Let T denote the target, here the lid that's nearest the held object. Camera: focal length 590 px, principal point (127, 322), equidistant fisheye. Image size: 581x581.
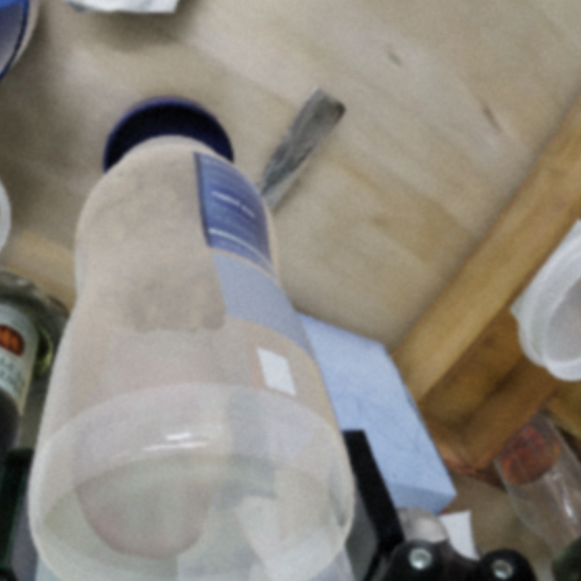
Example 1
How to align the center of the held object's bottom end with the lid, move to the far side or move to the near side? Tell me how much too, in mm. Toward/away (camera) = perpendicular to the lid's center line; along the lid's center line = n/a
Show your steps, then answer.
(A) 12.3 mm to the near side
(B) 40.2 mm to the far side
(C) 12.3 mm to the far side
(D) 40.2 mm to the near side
Leading end at (171, 193), lid at (168, 164)
Gap along the axis ≈ 7.8 mm
Pushed straight in, it lands at (170, 187)
Its miss has a component of 22.8 px to the far side
Scale that way ≈ 1.85 px/mm
Offset = 22.8 / 1.85 = 12.3 mm
Answer: A

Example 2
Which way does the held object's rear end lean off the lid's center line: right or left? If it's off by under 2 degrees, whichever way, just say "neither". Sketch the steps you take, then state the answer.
Leading end at (171, 193)
50 mm back along its center line: (175, 242)
If it were straight, that would be at (175, 235)
The difference has a component of 1.0 px left
At about 2.36 px/mm, that's 1.0 / 2.36 = 0.4 mm
Its rear end leans asin(0.4 / 50) = 0° that way
Answer: neither

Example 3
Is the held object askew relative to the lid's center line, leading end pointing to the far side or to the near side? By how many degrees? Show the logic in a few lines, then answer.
Leading end at (171, 193)
50 mm back along its center line: (175, 242)
If it were straight, that would be at (175, 235)
The difference has a component of 7.7 px to the far side
At about 2.13 px/mm, that's 7.7 / 2.13 = 3.6 mm
Its rear end leans asin(3.6 / 50) = 4° that way, so its leading end points to the near side
Answer: Near side, 4 degrees

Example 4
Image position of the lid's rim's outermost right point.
(230, 159)

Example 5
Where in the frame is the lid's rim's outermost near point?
(161, 104)

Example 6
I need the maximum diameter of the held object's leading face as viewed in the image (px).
122 px

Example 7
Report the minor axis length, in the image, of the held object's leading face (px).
109 px

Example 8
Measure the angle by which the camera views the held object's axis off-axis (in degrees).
25 degrees

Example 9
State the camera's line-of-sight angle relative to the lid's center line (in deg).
18 degrees

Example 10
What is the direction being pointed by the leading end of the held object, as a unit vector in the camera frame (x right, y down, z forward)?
[0.03, -0.61, 0.79]

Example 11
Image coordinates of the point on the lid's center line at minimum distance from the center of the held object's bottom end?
(169, 169)
